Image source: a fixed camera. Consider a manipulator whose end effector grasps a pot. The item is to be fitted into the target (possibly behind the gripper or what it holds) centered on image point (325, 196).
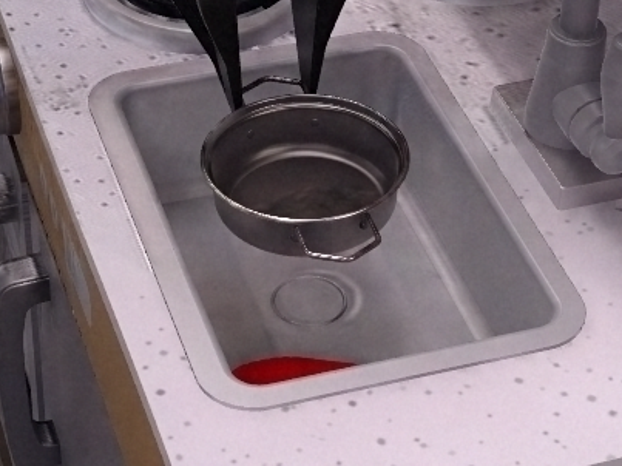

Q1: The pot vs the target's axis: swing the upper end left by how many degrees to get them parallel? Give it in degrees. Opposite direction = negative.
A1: -1
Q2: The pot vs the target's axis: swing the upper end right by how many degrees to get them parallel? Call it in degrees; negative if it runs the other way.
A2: 1
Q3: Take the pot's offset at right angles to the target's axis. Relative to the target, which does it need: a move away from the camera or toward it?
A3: away
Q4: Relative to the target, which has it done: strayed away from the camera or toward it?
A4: toward
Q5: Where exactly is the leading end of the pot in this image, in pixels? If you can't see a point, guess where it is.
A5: (305, 204)
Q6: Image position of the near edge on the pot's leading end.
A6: (303, 259)
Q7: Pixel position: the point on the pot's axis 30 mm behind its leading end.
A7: (305, 155)
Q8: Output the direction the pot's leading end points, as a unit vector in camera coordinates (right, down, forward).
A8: [-0.01, 0.79, 0.62]
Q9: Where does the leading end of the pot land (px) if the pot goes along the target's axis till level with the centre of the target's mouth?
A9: (305, 211)
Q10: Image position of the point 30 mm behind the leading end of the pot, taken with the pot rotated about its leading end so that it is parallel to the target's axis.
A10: (306, 155)
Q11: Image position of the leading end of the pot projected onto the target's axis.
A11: (325, 189)
